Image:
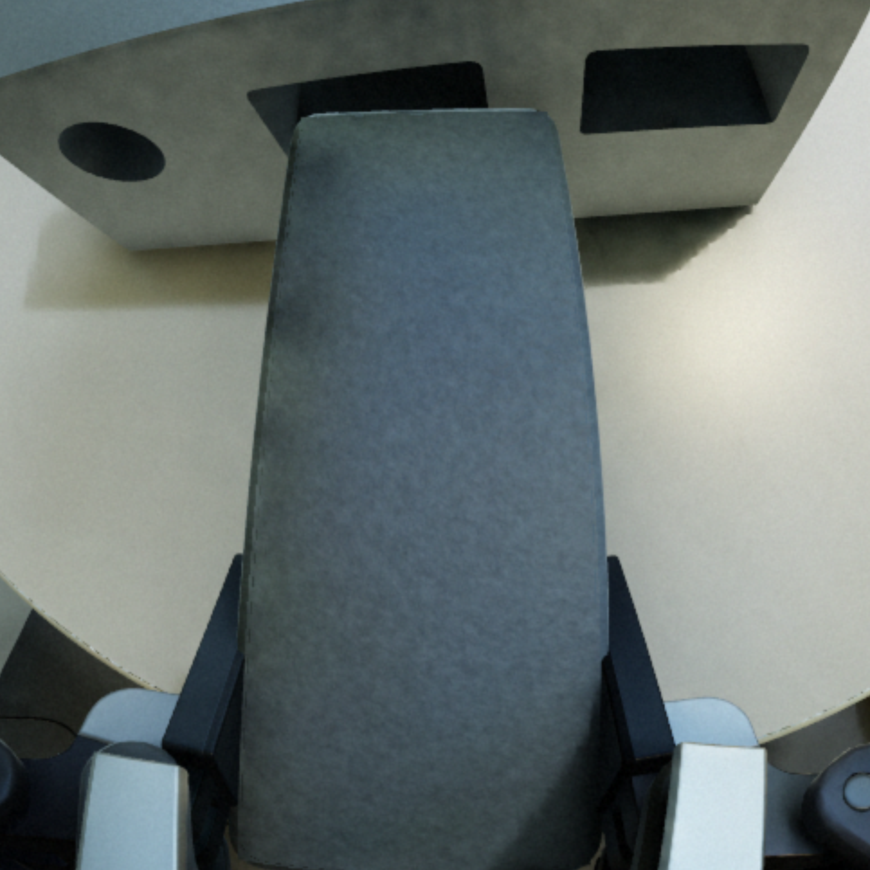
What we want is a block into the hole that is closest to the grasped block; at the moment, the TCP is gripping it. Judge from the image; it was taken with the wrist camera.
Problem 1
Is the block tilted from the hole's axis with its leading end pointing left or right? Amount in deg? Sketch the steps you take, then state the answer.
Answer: Leading end at [427, 153]
50 mm back along its center line: [428, 392]
If it were straight, that would be at [428, 400]
The difference has a component of 1.6 px left
At about 5.9 px/mm, that's 1.6 / 5.9 = 0.3 mm
Its back end leans asin(0.3 / 50) = 0° that way
Final answer: 0°

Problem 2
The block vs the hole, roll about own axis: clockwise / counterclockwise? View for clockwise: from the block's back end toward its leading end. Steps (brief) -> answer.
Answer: Across its leading end, its midline runs from [316, 155] to [537, 152]
Matched to the hole, that would run from [320, 165] to [538, 141]
So it's rolled about 9° clockwise
Final answer: Clockwise

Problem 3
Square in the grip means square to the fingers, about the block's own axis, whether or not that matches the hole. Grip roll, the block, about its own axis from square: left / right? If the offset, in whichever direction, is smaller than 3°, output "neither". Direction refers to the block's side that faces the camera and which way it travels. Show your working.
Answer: Across its leading end, its midline runs from [316, 155] to [537, 152]
Square in the fingers, that would run from [316, 155] to [537, 152]
So it's rolled about 0°
Final answer: neither

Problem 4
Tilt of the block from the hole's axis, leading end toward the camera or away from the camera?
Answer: Away

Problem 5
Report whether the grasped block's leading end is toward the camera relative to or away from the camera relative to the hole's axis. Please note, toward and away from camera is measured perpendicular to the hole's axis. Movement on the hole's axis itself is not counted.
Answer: Toward

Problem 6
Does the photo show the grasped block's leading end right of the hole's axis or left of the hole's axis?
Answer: Right

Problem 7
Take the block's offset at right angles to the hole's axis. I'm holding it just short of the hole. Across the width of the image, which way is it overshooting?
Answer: To the right.
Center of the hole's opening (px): [373, 116]
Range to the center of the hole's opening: 13.6 cm
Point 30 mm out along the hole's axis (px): [369, 240]
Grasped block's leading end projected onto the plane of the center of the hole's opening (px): [426, 104]
